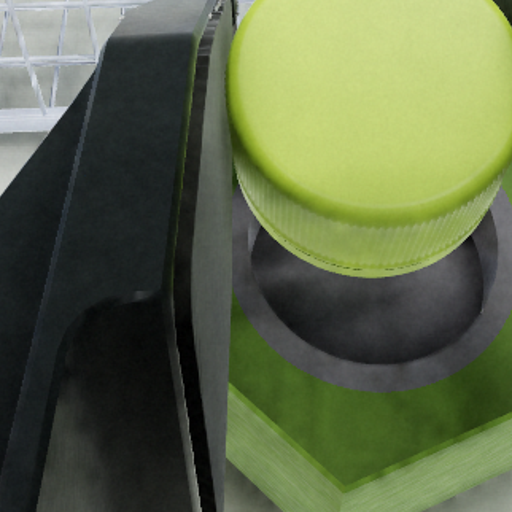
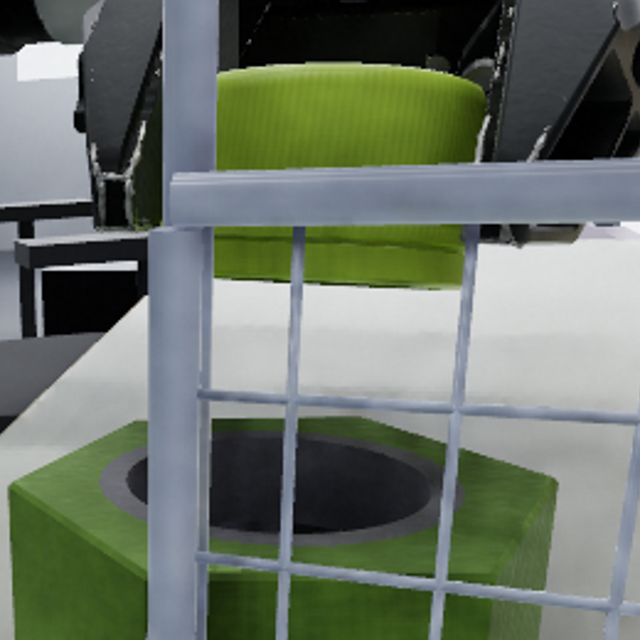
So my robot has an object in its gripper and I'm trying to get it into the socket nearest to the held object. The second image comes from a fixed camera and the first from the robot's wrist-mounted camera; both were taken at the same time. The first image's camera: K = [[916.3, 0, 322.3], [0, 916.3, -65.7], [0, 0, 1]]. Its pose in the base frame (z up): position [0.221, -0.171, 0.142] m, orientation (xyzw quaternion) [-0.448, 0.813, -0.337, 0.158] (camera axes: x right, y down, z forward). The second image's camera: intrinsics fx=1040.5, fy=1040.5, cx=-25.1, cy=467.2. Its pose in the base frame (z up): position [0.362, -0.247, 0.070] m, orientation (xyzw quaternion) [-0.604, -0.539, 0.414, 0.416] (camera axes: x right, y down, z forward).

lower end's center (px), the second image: [305, 282]
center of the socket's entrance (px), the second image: [273, 479]
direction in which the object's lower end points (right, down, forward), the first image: [-0.02, 0.56, 0.83]
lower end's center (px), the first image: [366, 140]
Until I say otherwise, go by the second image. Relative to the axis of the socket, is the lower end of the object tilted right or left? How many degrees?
3.7° left
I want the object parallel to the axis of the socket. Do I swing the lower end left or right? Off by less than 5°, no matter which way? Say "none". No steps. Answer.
none
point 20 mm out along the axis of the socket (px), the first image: [388, 152]
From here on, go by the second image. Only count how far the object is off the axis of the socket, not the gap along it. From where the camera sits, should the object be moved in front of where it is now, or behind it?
behind
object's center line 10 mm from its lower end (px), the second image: [316, 179]
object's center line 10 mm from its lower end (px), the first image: [372, 103]
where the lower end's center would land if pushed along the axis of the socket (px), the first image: [353, 228]
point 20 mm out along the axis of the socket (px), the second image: [281, 293]
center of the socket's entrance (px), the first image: [373, 234]
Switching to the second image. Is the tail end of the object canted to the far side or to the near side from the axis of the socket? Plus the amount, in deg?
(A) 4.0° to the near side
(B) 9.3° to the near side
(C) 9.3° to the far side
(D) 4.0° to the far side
C
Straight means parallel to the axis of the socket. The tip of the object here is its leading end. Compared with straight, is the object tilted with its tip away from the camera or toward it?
It's tilted with its tip toward the camera.
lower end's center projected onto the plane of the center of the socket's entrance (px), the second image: [295, 483]
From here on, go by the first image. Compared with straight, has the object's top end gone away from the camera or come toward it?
Toward
